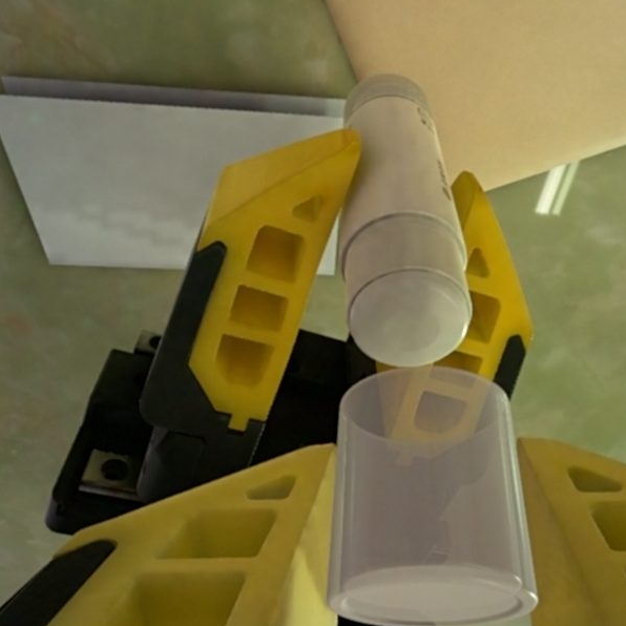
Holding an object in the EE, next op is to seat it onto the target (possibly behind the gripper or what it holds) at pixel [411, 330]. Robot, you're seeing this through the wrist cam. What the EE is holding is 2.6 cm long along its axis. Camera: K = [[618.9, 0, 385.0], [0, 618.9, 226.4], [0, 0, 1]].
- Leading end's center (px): (424, 408)

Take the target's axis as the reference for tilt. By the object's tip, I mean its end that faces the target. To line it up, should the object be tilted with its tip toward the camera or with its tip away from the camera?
Tilt it 12° with its tip away from the camera.

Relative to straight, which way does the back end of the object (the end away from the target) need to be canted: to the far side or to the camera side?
Camera side

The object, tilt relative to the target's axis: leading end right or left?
Right

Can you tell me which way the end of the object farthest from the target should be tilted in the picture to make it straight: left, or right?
Right
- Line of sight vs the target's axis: 45°
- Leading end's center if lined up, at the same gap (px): (422, 406)
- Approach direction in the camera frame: [-0.06, -0.57, 0.82]
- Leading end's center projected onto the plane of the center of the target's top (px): (413, 332)
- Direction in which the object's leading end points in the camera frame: [0.01, -0.73, 0.68]
